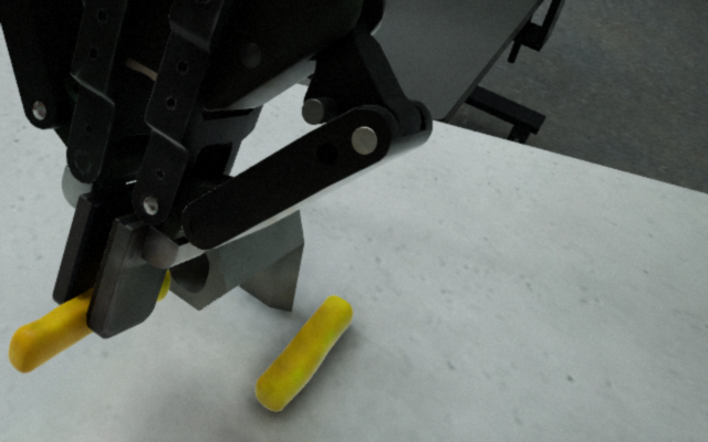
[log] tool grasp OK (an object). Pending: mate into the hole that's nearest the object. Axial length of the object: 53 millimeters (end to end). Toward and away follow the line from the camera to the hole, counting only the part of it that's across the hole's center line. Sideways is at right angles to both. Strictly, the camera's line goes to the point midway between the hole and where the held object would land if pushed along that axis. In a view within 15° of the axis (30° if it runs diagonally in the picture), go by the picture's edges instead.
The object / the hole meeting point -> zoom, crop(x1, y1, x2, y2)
crop(0, 150, 230, 380)
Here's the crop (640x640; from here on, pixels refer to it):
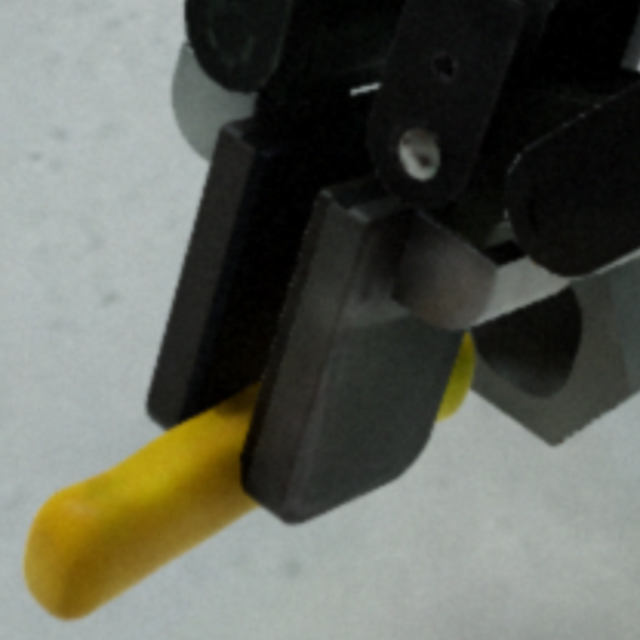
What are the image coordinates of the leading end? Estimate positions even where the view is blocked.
(449, 353)
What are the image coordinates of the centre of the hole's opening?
(525, 321)
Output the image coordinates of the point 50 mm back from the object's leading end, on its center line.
(71, 552)
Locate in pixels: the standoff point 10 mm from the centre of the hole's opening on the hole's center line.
(464, 355)
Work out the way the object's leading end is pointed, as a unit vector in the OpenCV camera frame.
[0.48, -0.31, 0.82]
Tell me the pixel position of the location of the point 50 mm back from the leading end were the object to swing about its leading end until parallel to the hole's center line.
(76, 559)
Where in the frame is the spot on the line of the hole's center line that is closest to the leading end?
(502, 334)
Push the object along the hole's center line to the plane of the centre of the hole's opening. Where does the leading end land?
(471, 340)
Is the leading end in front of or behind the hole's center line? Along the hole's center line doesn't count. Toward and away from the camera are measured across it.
behind
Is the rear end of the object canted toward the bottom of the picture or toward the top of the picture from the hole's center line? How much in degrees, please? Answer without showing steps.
up, 1 degree
